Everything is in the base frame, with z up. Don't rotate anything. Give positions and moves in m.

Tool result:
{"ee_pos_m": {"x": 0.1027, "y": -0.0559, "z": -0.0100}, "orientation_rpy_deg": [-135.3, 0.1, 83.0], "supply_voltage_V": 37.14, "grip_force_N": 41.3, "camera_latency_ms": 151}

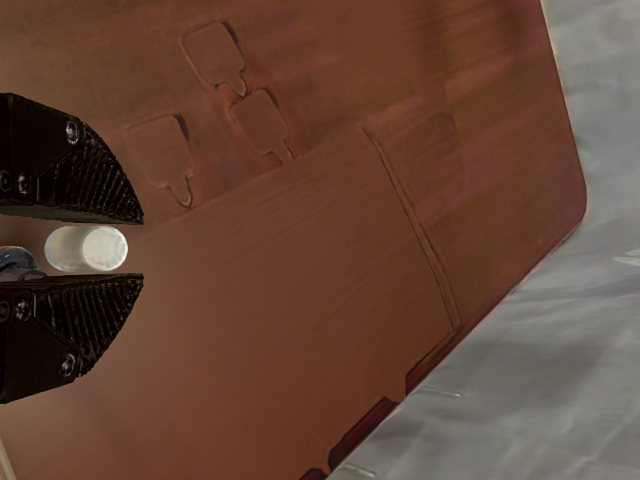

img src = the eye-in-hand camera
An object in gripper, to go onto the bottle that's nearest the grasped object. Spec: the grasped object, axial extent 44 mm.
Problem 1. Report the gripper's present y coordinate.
-0.0559
